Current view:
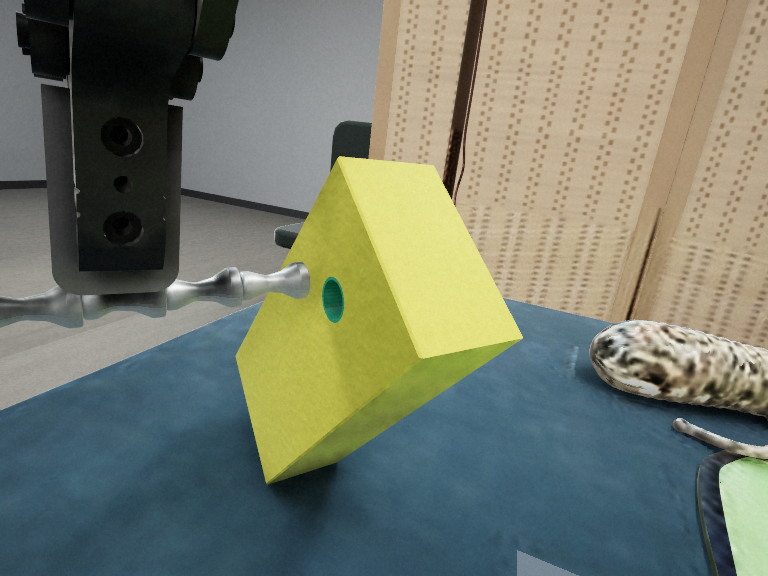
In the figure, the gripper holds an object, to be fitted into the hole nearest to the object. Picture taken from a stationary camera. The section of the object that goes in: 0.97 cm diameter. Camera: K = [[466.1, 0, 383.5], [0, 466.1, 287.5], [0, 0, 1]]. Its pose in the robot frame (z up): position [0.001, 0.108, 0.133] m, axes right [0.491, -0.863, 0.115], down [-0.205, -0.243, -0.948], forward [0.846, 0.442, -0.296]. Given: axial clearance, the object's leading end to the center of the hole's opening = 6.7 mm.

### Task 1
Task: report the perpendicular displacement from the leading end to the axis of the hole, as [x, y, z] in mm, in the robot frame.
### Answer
[-2.1, -4.2, -4.6]

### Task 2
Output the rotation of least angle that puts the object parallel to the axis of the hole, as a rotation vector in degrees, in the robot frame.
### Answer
[1, 1, 0]

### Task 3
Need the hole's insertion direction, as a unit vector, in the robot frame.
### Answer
[0.89, -0.45, 0.00]

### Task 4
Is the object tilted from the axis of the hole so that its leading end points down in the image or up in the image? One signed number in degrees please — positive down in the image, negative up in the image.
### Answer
-1

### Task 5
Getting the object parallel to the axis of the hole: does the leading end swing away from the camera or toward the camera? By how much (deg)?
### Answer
Away, 1°

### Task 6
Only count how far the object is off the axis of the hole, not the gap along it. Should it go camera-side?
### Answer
Yes.

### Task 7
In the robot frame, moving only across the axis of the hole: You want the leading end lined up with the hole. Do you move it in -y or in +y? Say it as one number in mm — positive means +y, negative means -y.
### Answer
-4
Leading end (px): [303, 280]
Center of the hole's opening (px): [332, 299]
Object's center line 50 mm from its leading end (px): [79, 301]
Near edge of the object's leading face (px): [311, 278]
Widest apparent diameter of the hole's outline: 40 px
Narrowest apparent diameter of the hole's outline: 19 px
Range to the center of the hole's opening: 12.6 cm
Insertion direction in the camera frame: [0.83, -0.07, 0.56]
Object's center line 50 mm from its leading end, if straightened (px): [79, 295]
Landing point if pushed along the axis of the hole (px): [326, 278]
